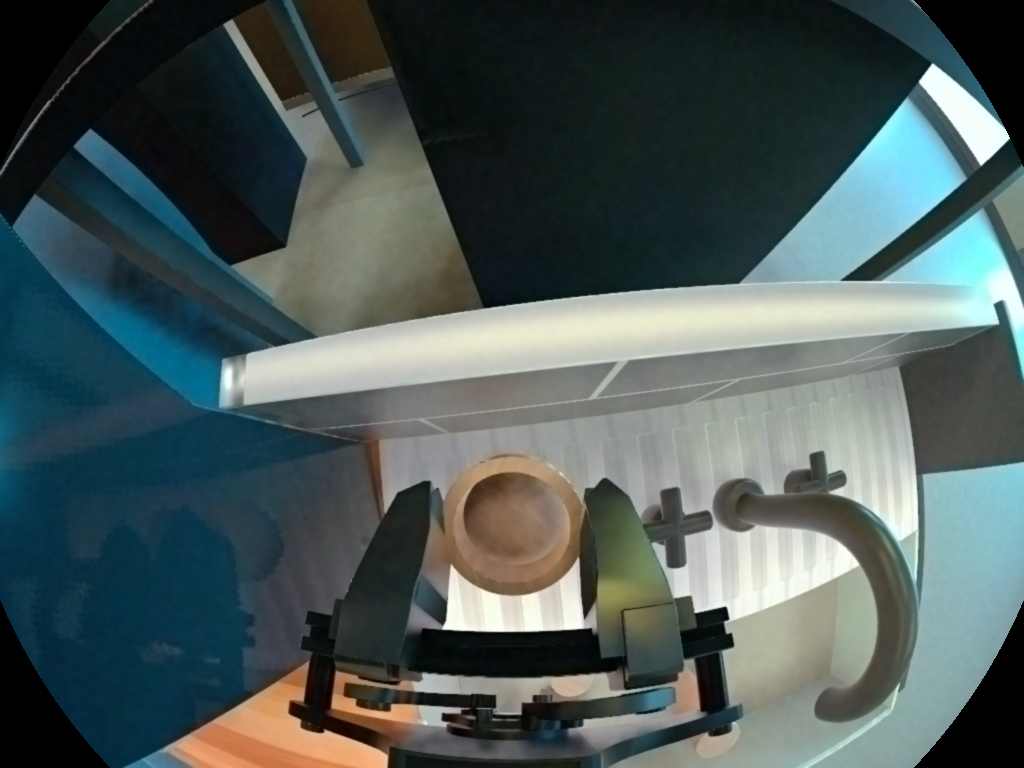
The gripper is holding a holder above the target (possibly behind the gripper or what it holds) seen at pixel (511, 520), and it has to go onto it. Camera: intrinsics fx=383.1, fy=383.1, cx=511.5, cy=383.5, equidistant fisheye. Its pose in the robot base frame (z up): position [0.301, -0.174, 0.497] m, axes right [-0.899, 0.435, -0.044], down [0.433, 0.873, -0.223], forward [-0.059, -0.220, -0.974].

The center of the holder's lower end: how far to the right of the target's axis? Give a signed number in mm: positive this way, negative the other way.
1
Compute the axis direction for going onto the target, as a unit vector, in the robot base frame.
[0.00, 0.00, -1.00]
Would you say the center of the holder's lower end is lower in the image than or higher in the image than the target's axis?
higher
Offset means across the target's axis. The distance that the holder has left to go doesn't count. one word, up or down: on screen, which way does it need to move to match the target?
down
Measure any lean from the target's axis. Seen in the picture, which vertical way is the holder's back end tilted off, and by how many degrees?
Down, 6°
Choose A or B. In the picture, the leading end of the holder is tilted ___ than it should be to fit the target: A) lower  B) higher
B
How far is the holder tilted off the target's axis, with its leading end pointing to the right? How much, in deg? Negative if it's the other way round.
0
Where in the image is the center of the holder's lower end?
(514, 517)
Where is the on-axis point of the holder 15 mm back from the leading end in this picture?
(511, 529)
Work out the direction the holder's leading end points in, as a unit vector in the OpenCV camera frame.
[0.05, 0.12, 0.99]
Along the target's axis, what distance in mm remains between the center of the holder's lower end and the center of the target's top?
Unclear from nearly end-on: about 0 to 13 mm. A look from the side would help.
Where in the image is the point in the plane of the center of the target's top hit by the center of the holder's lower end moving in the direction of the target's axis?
(514, 515)
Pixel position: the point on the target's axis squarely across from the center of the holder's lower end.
(510, 522)
